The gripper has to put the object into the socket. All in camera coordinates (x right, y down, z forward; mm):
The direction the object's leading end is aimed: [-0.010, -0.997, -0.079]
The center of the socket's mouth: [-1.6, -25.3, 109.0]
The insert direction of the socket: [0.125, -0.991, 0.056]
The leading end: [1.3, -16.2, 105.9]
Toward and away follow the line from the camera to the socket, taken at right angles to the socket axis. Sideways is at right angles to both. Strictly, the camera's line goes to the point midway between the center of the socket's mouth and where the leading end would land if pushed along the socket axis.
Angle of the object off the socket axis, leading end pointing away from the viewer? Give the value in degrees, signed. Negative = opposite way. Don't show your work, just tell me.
-8

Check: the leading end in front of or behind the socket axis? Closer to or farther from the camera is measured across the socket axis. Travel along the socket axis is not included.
In front

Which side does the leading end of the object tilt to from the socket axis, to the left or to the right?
Left

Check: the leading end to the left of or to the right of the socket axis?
Right
